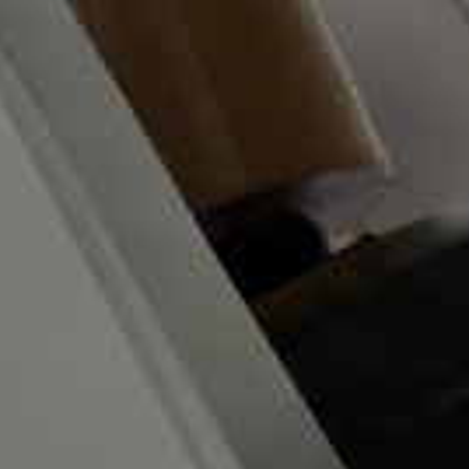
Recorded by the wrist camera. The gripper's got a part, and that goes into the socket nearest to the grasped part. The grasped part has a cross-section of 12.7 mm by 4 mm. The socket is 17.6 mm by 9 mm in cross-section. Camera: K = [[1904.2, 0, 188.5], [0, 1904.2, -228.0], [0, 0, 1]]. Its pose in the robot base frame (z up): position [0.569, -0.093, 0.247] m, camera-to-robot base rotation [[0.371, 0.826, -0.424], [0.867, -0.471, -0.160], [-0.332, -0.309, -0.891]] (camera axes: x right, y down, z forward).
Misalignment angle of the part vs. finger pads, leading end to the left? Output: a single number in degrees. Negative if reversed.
0
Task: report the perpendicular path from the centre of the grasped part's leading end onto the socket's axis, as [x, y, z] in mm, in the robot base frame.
[0.0, -3.9, -0.9]
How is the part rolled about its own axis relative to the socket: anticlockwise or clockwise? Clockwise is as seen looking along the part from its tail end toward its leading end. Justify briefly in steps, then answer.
Across its leading end, its midline runs from (169, 289) to (313, 211)
Matched to the socket, that would run from (163, 289) to (318, 211)
So it's rolled about 11° anticlockwise
=> Anticlockwise
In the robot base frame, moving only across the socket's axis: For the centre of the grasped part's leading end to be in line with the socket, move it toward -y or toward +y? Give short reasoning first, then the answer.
Move to the right ≈ -3.6 mm, along [0.00, 0.96, -0.26]
Move further from the camera ≈ 1.9 mm, along [0.00, -0.26, -0.96]
y: -3.6 × 0.96 + 1.9 × -0.26 = -4.0 mm
=> -y
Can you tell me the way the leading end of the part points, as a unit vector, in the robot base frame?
[-1.00, -0.01, 0.06]
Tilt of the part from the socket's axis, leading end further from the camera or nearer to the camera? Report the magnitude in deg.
3 degrees nearer
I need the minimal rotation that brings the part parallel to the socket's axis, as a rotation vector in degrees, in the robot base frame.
[0, -3, -1]
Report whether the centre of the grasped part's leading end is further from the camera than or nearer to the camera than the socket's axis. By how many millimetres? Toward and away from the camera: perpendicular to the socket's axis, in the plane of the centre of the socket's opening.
1.9 mm nearer
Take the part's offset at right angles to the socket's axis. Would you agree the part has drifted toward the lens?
Yes
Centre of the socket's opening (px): (193, 268)
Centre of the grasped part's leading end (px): (240, 250)
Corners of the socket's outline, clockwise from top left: (64, 315), (287, 207), (317, 222), (107, 324)
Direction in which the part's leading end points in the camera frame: [-0.40, -0.84, 0.38]
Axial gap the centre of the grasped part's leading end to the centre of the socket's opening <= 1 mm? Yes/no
Yes
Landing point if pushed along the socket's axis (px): (237, 243)
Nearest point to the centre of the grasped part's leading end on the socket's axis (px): (196, 275)
